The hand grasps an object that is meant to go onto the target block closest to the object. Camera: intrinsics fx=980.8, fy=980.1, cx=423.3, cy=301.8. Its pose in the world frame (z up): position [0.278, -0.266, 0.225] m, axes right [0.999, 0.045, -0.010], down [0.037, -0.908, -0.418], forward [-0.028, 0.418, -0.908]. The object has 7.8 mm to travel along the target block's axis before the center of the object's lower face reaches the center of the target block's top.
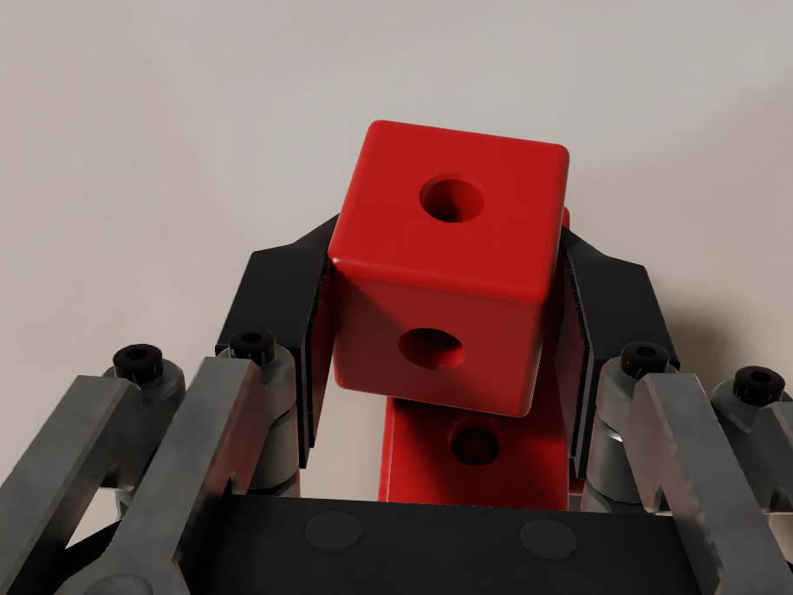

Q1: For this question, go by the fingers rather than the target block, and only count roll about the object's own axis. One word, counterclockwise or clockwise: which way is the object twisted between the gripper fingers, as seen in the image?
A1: clockwise
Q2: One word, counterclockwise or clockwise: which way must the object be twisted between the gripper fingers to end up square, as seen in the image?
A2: counterclockwise
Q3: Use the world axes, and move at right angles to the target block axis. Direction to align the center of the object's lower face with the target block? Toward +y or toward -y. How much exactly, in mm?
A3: -y, 0.6 mm
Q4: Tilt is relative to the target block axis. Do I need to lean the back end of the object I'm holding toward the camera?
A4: Yes.
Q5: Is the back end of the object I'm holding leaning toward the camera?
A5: No.
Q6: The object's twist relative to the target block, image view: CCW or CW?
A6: CW
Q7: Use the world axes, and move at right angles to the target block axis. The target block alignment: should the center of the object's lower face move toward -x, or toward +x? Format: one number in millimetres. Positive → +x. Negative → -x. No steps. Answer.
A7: 7.1
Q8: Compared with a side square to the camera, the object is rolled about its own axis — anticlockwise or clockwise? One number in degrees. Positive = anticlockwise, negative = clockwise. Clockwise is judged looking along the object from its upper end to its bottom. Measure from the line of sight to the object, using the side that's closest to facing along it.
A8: -7
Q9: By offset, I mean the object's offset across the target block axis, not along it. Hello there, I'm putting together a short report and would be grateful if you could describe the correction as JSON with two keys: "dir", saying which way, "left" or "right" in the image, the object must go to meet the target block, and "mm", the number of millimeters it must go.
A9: {"dir": "right", "mm": 7.1}
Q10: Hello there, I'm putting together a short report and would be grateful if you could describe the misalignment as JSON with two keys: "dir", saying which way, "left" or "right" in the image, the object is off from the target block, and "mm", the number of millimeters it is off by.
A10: {"dir": "left", "mm": 7.1}
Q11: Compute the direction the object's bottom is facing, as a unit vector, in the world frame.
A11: [-0.02, -0.25, -0.97]
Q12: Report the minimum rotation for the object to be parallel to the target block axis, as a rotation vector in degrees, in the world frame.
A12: [14, -1, 0]
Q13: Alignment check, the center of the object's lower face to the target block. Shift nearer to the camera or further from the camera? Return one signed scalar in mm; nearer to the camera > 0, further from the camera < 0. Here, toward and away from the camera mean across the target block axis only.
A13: 0.4
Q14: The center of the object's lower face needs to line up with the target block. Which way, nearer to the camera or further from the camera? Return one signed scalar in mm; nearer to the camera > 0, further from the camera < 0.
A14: 0.4
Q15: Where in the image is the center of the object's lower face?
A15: [445, 330]
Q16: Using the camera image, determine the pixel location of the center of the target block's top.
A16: [481, 350]
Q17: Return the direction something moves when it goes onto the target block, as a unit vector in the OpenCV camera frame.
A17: [0.01, 0.42, 0.91]
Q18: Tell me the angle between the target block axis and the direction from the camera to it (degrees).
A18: 22°
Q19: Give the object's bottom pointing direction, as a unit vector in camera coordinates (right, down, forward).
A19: [-0.02, 0.63, 0.78]
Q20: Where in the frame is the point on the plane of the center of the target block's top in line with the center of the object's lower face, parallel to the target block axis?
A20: [445, 346]
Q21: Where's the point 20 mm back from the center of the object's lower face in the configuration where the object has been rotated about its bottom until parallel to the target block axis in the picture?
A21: [446, 284]
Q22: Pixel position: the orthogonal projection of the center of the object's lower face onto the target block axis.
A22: [483, 335]
